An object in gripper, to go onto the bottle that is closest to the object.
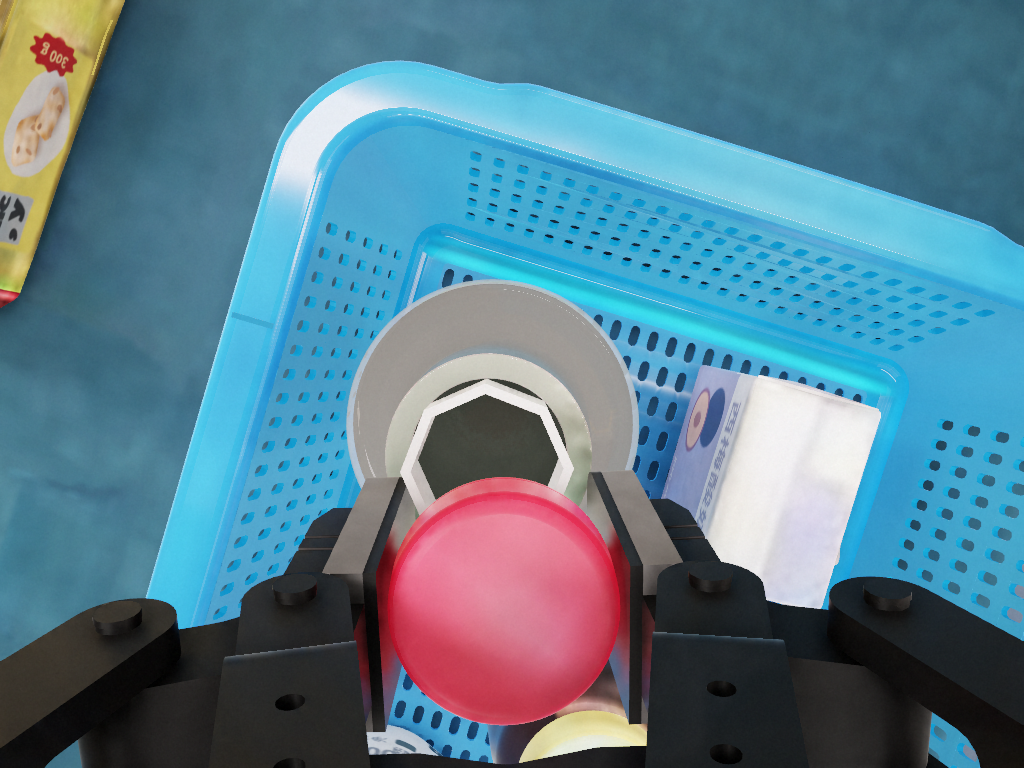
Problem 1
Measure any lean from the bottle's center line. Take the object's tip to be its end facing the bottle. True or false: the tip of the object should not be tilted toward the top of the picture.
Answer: False
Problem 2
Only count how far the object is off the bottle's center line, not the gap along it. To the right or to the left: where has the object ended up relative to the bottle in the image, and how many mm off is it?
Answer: To the right, 2 mm
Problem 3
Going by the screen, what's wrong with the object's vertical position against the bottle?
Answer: It's low
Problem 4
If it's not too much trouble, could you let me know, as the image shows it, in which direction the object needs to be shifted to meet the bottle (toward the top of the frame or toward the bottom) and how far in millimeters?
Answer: Toward the top of the frame, 15 mm
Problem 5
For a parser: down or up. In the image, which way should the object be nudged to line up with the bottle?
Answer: up
